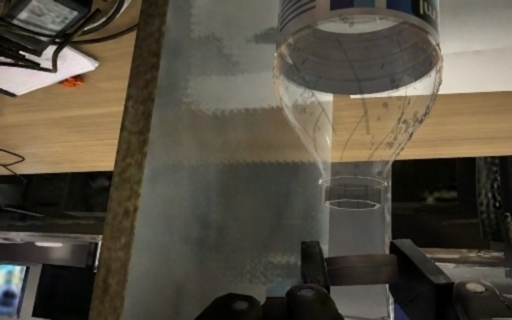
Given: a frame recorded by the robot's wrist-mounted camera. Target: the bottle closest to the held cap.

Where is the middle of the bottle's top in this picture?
(352, 205)
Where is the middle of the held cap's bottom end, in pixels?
(357, 256)
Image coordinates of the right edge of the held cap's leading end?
(396, 254)
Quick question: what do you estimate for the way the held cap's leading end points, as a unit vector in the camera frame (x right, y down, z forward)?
[-0.04, -0.96, 0.27]
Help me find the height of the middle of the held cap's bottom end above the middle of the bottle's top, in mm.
19.1 mm
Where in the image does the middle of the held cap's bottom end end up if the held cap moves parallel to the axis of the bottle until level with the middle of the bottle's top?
(358, 204)
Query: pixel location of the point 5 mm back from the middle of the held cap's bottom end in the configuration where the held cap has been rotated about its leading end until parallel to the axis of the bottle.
(357, 271)
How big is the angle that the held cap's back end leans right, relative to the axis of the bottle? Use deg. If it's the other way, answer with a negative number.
7
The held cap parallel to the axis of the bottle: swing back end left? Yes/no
Yes
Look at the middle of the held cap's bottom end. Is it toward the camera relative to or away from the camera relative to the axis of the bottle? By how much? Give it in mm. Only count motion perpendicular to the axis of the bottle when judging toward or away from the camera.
Toward, 1.7 mm
